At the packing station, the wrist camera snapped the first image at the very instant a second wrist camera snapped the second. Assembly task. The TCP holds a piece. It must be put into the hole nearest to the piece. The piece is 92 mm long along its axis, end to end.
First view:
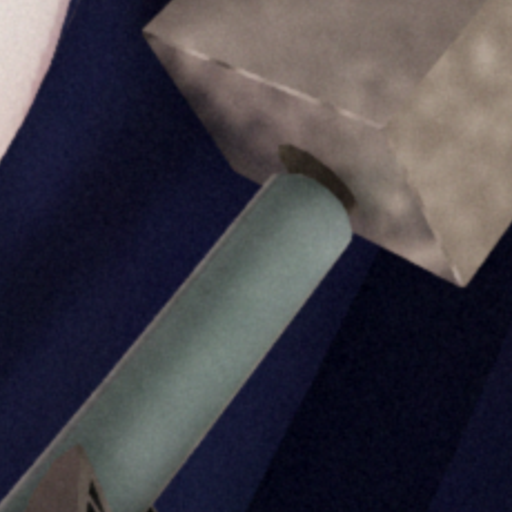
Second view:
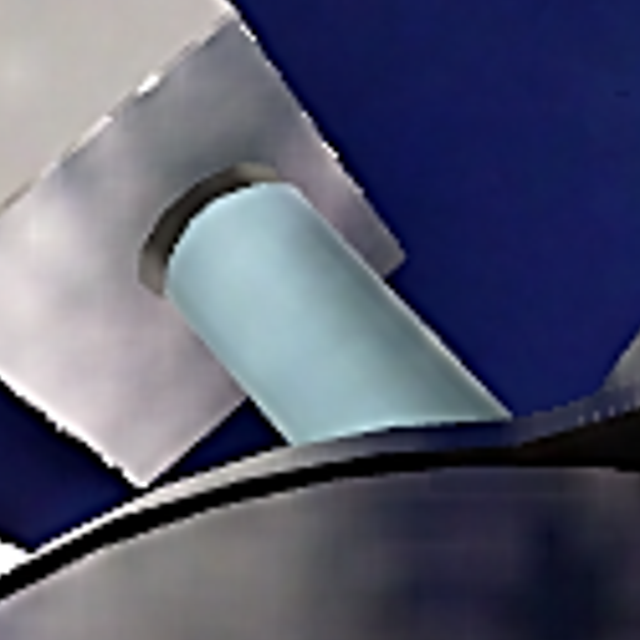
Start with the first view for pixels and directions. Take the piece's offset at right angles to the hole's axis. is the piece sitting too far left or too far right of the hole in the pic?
too far right
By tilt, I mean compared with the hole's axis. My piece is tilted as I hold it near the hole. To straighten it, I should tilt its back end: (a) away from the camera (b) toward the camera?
a
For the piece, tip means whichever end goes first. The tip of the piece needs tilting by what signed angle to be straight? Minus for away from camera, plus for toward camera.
+2°
